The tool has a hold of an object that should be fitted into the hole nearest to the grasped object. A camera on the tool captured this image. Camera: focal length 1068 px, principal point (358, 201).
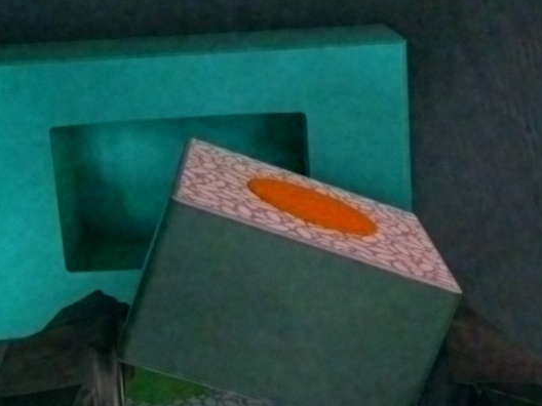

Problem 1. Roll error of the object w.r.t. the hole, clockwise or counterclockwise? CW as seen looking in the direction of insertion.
clockwise
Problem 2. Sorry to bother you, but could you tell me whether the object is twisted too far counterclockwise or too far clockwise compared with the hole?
Clockwise
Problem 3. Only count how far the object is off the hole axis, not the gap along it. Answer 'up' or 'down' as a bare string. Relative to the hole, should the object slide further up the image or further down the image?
up
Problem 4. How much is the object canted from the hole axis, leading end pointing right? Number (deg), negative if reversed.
-1
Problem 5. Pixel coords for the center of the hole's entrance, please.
(185, 192)
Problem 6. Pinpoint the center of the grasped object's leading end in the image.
(281, 238)
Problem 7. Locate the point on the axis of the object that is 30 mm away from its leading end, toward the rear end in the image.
(291, 307)
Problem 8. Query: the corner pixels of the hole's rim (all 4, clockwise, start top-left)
(48, 125), (306, 109), (314, 256), (66, 274)
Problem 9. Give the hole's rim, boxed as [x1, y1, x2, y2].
[48, 109, 314, 274]
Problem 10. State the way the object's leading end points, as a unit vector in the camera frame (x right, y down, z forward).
[-0.11, -0.25, 0.96]
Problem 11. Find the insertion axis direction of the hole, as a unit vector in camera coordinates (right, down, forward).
[-0.10, -0.25, 0.96]
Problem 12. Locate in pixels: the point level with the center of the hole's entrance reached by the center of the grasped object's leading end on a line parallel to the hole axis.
(280, 225)
